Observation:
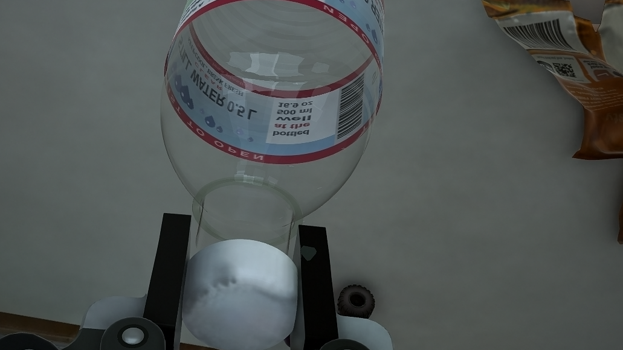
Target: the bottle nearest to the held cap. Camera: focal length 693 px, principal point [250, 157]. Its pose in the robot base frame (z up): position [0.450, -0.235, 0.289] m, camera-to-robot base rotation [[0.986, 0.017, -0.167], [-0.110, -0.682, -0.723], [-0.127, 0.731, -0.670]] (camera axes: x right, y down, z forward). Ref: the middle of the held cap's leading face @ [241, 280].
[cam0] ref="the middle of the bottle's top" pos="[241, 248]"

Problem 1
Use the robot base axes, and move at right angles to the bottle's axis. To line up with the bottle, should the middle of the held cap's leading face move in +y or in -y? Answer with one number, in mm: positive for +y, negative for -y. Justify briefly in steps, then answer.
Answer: Move right ≈ -1.2 mm, along [0.98, -0.21, 0.00]
Move away from the camera ≈ -7.2 mm, along [-0.21, -0.98, 0.00]
y: -1.2 × -0.21 + -7.2 × -0.98 = 7.3 mm
So: 7.3
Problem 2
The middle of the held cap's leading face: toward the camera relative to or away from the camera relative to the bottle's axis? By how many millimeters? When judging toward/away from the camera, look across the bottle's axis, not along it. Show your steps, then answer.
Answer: Leading end at [241, 280], bottle at [241, 248]
Gap along the axis ≈ 4.3 mm
Pushed straight on, it lands at [243, 265]
Its miss has a component of 16.6 px away from the camera
Scale that way ≈ 2.32 px/mm
Offset = 16.6 / 2.32 = 7.2 mm
So: 7.2 mm away
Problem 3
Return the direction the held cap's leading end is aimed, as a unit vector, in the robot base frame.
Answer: [-0.13, -0.18, -0.98]
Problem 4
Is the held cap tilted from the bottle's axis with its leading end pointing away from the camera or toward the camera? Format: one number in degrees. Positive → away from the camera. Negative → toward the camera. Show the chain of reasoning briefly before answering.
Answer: If it were straight, the held cap would be seen about 58° from end-on
It's seen about 47° from end-on
Its tail end leans 58 - 47 = 11° toward the camera, so its leading end points away from the camera
So: 11
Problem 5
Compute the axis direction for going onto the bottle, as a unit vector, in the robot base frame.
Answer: [0.00, 0.00, -1.00]
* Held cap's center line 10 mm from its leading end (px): [240, 312]
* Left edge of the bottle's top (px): [194, 241]
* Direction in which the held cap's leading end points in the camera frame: [0.01, -0.60, 0.80]
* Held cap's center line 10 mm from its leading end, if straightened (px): [235, 316]
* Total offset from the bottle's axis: 7.3 mm
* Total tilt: 13°
